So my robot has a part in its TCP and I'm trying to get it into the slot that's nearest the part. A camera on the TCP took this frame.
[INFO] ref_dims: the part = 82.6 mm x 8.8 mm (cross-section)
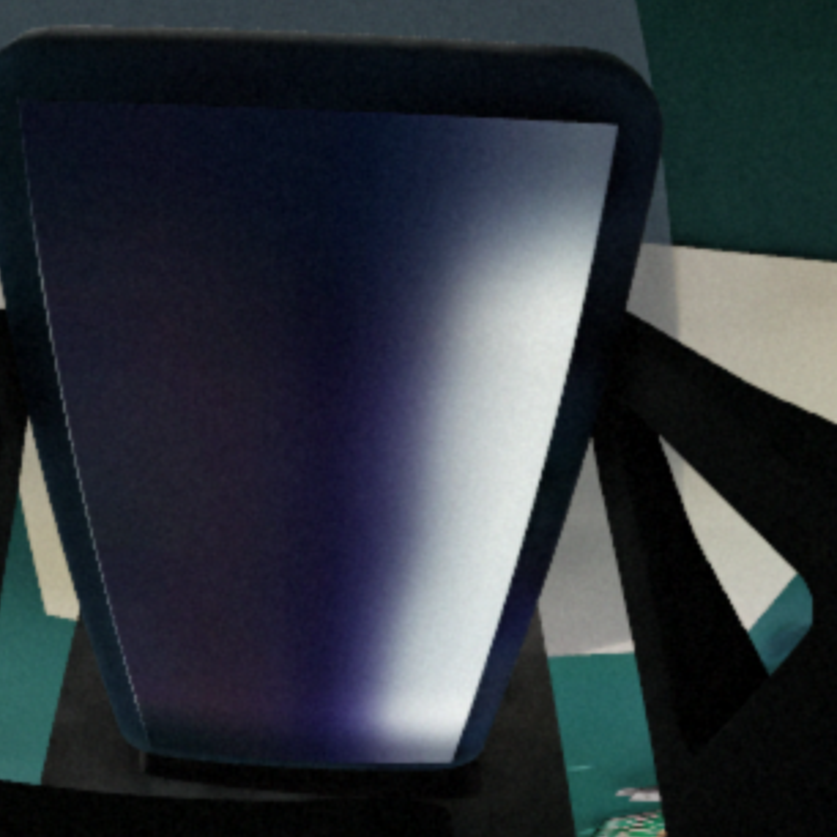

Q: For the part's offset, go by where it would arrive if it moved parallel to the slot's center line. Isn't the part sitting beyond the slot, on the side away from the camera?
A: No
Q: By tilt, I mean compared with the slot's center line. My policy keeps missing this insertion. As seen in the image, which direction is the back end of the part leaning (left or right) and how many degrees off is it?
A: Left, 8 degrees
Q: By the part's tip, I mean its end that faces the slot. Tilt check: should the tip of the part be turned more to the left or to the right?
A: left
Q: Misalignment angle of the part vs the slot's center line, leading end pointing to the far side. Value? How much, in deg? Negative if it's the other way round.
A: -1
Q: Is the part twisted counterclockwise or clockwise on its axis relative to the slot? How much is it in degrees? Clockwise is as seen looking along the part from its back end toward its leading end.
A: clockwise, 1 degree
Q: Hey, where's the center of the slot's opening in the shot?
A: [315, 773]
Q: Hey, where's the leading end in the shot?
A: [301, 755]
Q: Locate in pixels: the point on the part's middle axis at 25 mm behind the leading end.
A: [301, 709]
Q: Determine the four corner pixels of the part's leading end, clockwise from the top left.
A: [150, 728], [454, 743], [456, 771], [145, 756]
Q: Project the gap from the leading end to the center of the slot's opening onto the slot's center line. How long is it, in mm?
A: 12.1 mm
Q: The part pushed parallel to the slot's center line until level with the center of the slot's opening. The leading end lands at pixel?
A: [294, 771]
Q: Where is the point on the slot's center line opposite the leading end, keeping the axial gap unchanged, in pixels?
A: [322, 757]
